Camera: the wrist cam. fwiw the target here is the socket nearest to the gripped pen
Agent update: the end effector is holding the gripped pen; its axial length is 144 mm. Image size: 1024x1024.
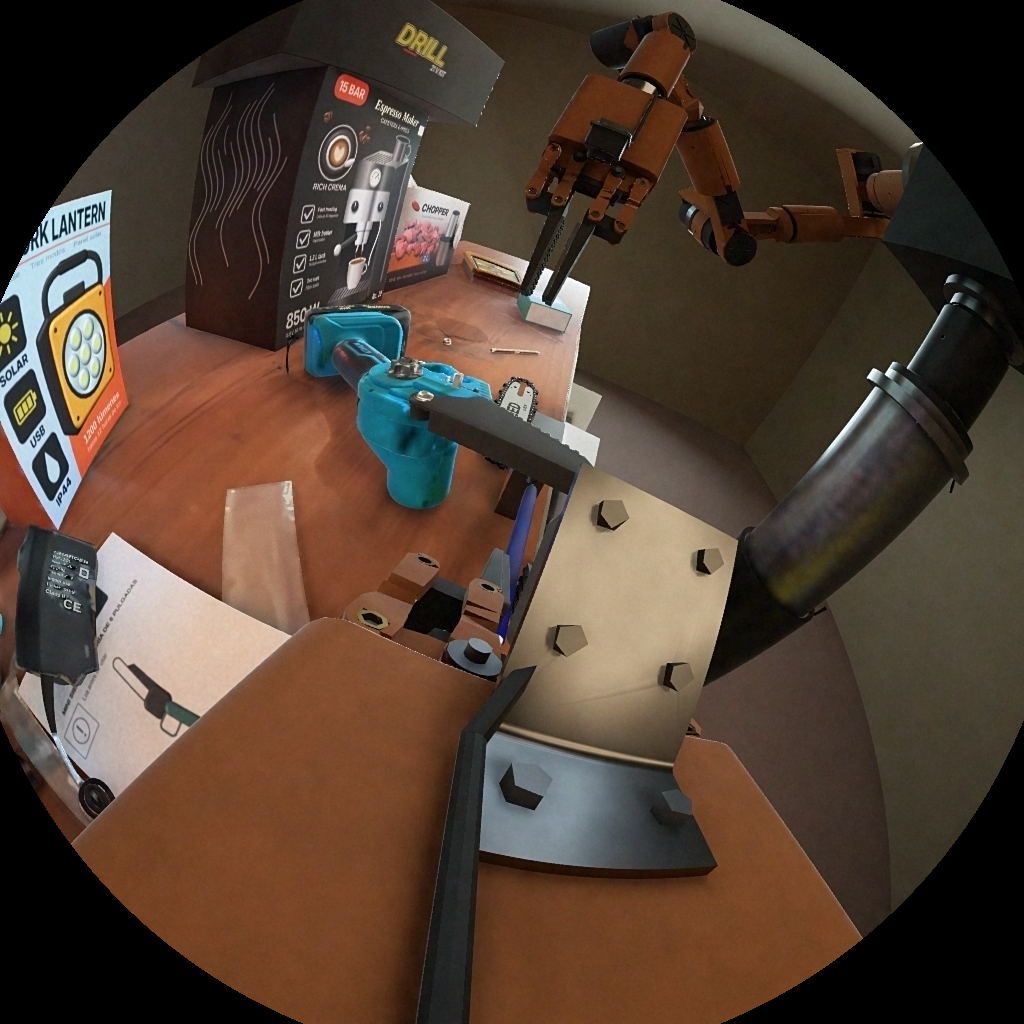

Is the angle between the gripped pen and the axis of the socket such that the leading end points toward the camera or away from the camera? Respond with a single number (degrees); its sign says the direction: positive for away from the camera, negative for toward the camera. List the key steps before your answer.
If it were straight, the gripped pen would be seen about 38° from end-on
It's seen about 26° from end-on
Its rear end leans 38 - 26 = 12° toward the camera, so its leading end points away from the camera
=> 12
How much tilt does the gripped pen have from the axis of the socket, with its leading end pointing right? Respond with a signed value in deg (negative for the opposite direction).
-1
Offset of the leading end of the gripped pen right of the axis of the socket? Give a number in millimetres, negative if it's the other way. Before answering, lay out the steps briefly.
Leading end at (532, 484), socket at (531, 477)
Gap along the axis ≈ 7.6 mm
Pushed straight in, it lands at (534, 478)
Its miss has a component of 2.4 px right
Scale that way ≈ 1.4 px/mm
Offset = 2.4 / 1.4 = 1.7 mm
=> 1.7
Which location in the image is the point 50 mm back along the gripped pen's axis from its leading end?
(525, 521)
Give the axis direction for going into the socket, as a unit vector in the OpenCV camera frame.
[0.20, -0.65, 0.73]
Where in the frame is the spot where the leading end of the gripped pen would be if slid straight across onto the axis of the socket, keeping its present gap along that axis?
(530, 484)
